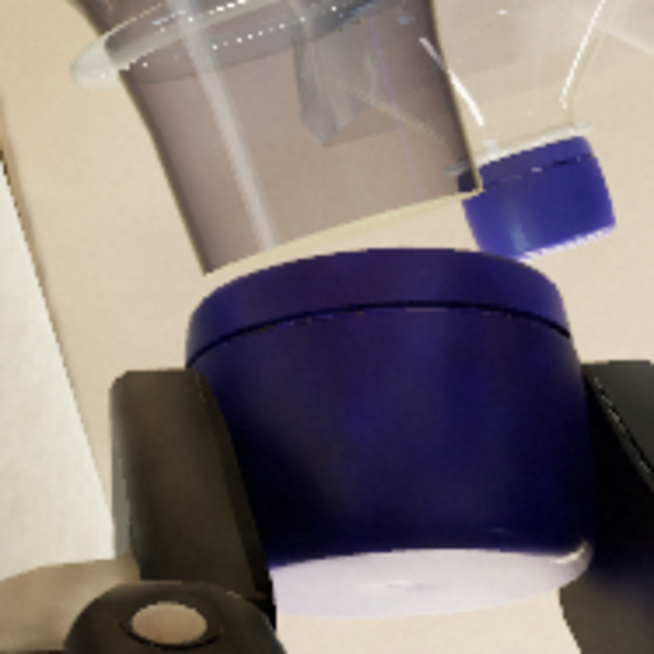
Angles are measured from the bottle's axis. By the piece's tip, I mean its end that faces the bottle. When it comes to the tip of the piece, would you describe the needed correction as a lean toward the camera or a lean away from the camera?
Toward
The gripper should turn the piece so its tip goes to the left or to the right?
So the tip goes to the left.
